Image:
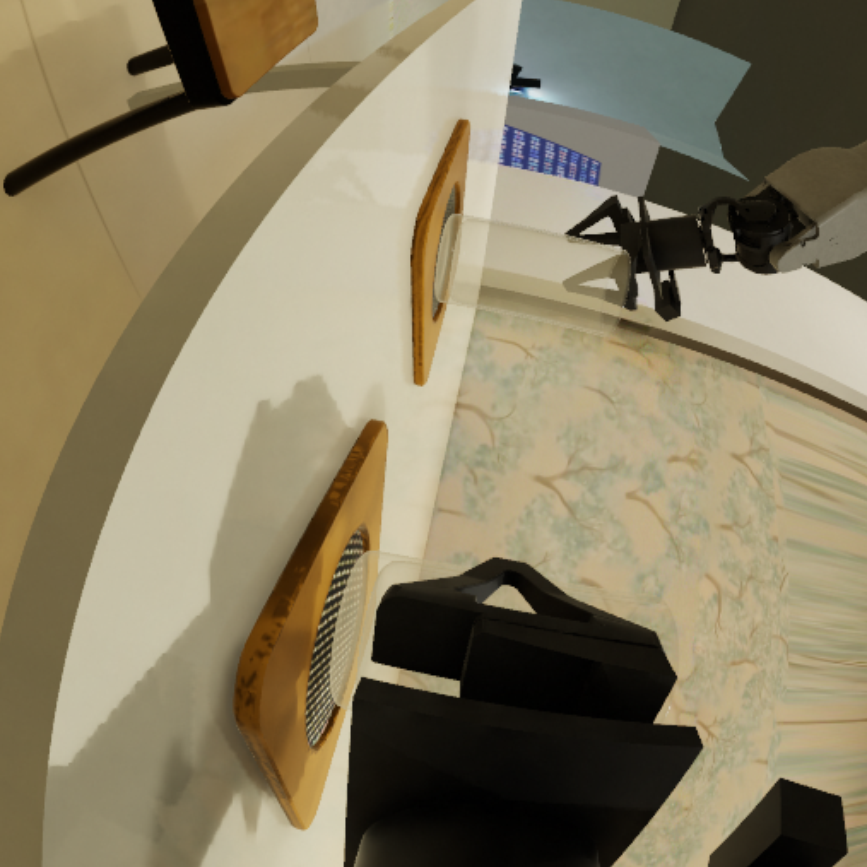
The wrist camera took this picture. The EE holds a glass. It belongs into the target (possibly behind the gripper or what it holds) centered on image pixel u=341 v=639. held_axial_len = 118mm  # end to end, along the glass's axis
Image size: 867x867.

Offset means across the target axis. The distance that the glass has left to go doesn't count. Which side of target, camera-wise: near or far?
Near.

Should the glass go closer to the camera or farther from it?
Farther

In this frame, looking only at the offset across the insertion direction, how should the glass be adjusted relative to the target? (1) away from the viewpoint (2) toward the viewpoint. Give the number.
1

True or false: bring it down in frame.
True

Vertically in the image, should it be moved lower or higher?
Lower

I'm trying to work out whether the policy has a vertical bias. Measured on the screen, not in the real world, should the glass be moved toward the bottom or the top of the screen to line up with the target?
Bottom
